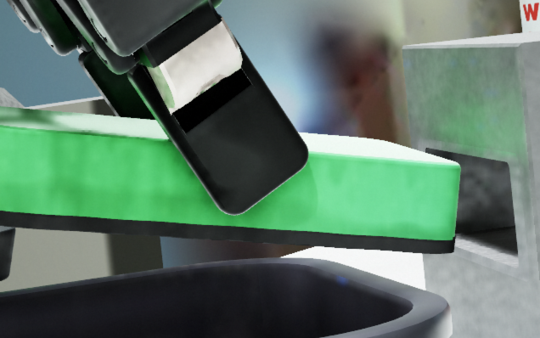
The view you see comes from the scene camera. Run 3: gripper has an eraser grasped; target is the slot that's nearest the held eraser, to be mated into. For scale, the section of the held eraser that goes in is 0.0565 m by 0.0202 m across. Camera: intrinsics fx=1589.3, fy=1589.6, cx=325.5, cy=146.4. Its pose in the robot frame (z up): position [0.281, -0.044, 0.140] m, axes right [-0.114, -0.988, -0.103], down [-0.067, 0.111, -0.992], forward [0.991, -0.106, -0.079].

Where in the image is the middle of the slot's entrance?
(468, 203)

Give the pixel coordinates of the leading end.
(422, 194)

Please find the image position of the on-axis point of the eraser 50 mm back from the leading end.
(217, 178)

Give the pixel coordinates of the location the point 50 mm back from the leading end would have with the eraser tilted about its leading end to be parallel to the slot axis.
(213, 221)

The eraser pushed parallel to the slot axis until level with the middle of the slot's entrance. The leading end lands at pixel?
(452, 190)

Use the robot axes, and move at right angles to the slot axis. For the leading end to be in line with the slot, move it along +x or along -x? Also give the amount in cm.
-x, 1.04 cm

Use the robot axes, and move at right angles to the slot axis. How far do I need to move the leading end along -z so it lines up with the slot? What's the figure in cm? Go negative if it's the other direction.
0.23

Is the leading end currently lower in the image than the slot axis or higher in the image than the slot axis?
higher

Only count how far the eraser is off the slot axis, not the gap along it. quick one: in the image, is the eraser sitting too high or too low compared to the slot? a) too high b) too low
a

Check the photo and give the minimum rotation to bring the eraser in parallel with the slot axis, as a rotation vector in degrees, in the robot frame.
[-11, -2, -5]

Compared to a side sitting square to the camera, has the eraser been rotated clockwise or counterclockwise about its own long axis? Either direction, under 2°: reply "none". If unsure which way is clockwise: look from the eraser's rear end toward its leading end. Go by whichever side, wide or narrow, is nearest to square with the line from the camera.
clockwise

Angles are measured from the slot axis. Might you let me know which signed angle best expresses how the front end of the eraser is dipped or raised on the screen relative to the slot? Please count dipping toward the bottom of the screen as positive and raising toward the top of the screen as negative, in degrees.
+11°

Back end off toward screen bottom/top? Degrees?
Toward screen top, 11°

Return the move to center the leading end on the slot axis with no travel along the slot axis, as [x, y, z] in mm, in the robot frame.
[-10.4, -1.4, -2.3]

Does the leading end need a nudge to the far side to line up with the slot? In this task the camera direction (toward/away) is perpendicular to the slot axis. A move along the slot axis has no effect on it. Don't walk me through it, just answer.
no

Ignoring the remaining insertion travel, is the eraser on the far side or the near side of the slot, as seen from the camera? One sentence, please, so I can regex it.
It is on the far side.

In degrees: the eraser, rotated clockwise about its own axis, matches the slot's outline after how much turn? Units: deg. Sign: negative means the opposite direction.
-3

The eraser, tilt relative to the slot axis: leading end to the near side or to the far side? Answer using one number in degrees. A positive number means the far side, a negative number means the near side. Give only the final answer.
6

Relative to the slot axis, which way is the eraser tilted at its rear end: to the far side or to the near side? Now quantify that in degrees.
near side, 6°

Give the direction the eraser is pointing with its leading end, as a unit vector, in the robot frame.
[0.21, -0.96, -0.20]
